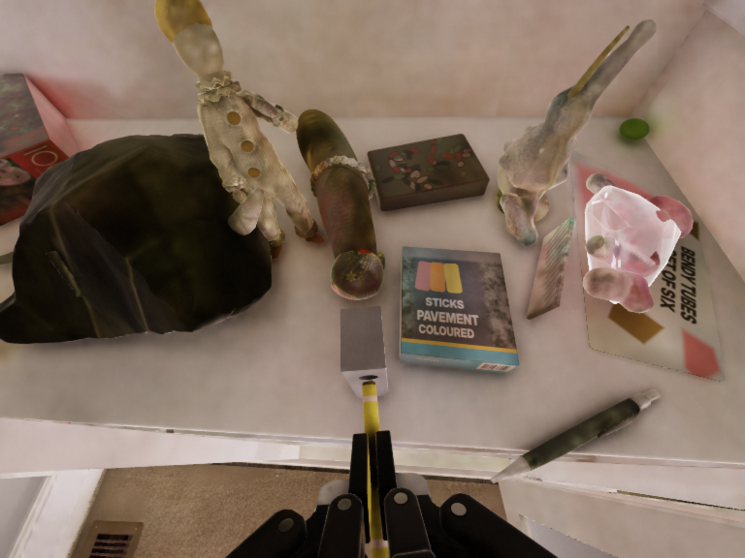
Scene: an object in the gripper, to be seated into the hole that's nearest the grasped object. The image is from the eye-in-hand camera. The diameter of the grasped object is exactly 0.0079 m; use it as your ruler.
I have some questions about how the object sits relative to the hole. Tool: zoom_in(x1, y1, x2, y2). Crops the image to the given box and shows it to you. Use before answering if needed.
zoom_in(320, 350, 430, 460)
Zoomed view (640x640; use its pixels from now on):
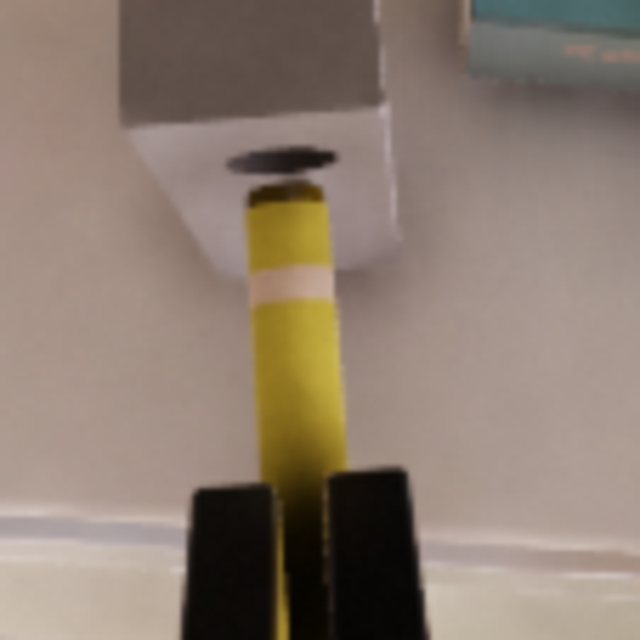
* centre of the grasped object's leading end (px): (284, 188)
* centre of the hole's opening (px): (281, 161)
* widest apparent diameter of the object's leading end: 78 px
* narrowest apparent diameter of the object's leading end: 16 px
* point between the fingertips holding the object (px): (313, 592)
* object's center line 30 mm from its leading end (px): (309, 546)
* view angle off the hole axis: 77°
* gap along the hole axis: 3.0 mm
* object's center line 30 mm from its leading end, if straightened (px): (304, 546)
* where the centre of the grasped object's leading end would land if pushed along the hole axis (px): (282, 156)

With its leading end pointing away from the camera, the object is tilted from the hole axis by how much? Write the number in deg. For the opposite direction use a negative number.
0

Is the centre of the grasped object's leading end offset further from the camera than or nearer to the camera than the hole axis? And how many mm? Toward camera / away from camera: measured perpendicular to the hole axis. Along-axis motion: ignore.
Can't tell exactly from this view: somewhere between 7.0 mm nearer and 4.0 mm further. A closer look or another angle would help.
